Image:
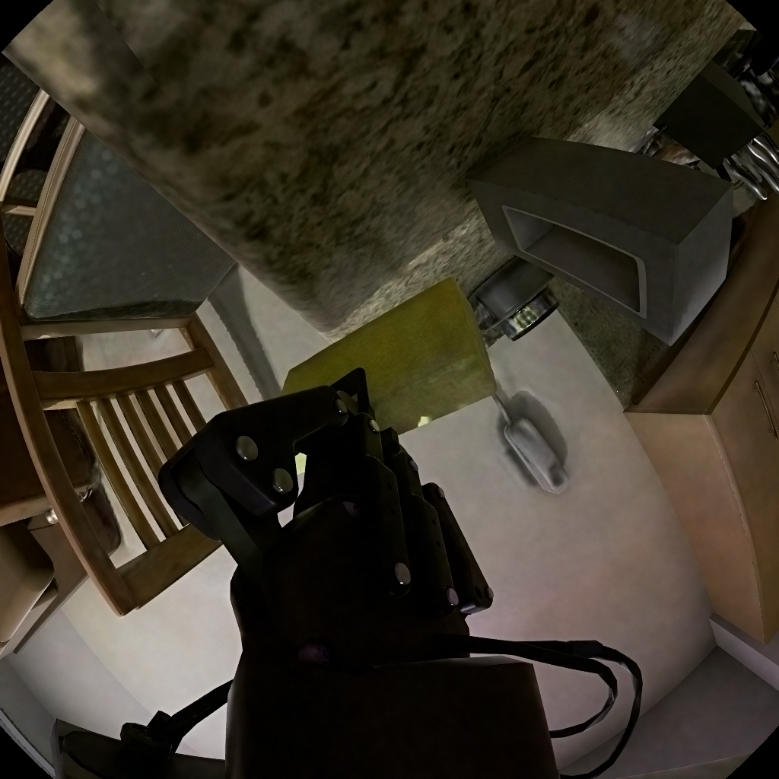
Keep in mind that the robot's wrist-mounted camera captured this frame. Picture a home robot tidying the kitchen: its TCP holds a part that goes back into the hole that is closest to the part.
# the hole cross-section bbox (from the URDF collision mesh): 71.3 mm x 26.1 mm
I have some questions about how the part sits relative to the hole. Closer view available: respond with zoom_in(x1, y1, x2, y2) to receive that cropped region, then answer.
zoom_in(320, 130, 760, 570)
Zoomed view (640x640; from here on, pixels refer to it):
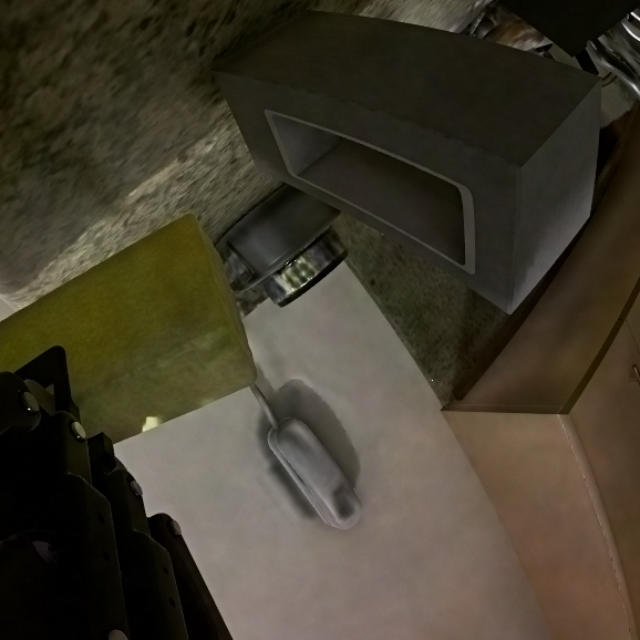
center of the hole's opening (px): (362, 178)
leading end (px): (224, 282)
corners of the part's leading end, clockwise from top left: (193, 208), (221, 254), (262, 380), (228, 325)
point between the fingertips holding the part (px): (60, 385)
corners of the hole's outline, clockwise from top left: (269, 112), (462, 188), (465, 267), (293, 174)
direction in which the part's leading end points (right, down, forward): [0.83, -0.40, -0.40]
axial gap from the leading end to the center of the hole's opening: 46.6 mm
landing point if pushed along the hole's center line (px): (330, 196)
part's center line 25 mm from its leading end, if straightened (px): (161, 333)
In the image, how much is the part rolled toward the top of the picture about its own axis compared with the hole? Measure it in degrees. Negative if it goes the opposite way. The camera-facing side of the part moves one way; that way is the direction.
9
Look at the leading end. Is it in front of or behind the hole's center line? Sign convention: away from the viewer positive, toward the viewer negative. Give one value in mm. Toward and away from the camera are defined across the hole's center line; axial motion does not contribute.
23.7
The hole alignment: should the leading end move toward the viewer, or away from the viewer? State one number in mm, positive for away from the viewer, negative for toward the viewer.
-23.7
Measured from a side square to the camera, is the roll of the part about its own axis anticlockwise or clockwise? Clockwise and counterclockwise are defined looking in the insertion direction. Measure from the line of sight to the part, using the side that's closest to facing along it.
clockwise
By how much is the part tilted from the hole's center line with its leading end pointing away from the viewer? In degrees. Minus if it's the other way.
-19
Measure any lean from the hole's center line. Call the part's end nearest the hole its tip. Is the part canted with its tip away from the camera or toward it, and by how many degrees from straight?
Tip toward the camera, 19°
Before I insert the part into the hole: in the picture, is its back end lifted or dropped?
Lifted
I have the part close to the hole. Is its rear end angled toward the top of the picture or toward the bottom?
Top
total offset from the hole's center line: 23.8 mm
